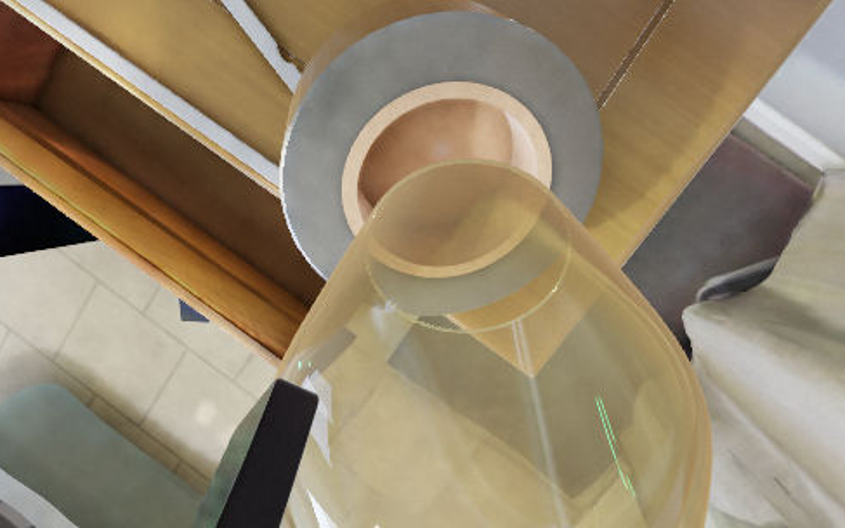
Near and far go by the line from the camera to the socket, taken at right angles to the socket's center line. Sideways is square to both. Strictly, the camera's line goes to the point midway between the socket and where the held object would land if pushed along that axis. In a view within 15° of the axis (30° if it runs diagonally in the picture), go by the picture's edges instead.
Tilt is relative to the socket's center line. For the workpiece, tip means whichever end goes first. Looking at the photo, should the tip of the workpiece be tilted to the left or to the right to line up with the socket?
To the left.

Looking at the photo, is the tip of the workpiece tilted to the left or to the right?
To the right.

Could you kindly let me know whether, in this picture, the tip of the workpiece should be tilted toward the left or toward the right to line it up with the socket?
The tip should be tilted toward the left.

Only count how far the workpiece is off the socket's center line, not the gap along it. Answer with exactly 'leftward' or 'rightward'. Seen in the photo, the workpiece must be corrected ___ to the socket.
rightward

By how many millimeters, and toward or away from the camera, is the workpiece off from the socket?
13 mm toward the camera.

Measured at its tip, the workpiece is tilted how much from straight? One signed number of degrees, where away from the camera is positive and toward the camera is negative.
+5°

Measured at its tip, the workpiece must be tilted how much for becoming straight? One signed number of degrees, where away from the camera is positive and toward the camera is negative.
-5°

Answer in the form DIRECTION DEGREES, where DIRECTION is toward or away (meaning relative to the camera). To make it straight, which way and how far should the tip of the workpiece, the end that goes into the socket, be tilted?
toward 5
